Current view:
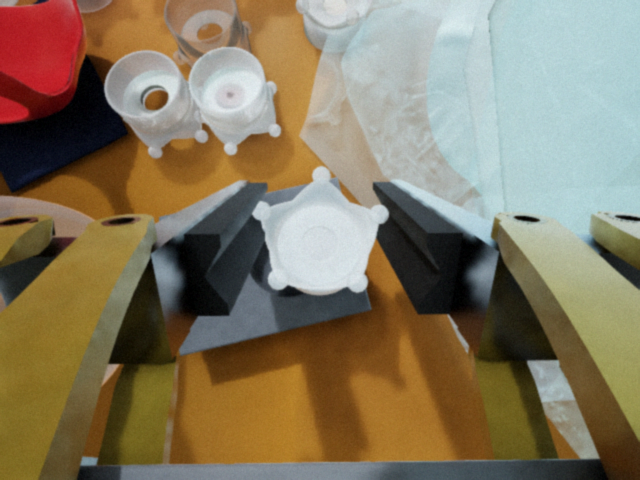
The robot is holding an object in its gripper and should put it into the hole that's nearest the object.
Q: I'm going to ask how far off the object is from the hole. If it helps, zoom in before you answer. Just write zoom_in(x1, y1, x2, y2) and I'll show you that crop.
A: zoom_in(150, 130, 430, 410)
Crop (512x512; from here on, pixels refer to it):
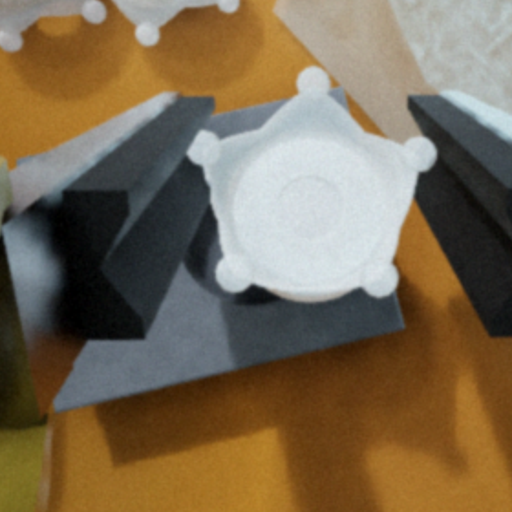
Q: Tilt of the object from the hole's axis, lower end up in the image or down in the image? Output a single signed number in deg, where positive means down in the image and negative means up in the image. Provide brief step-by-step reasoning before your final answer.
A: Lower end at (310, 226)
30 mm back along its center line: (310, 180)
If it were straight, that would be at (309, 206)
The difference has a component of 26.6 px up in the image
At about 4.86 px/mm, that's 26.6 / 4.86 = 5.5 mm
Its upper end leans asin(5.5 / 30) = 11° that way, so its lower end points down in the image
=> 11
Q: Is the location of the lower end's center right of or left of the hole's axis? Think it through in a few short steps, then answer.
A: Lower end at (310, 226), hole at (251, 229)
Gap along the axis ≈ 5.7 mm
Pushed straight in, it lands at (310, 229)
Its miss has a component of 58.5 px right
Scale that way ≈ 3.8 px/mm
Offset = 58.5 / 3.8 = 15.4 mm
=> right
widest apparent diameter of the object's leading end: 152 px
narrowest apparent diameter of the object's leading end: 144 px
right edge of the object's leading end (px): (386, 226)
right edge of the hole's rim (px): (326, 229)
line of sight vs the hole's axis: 9°
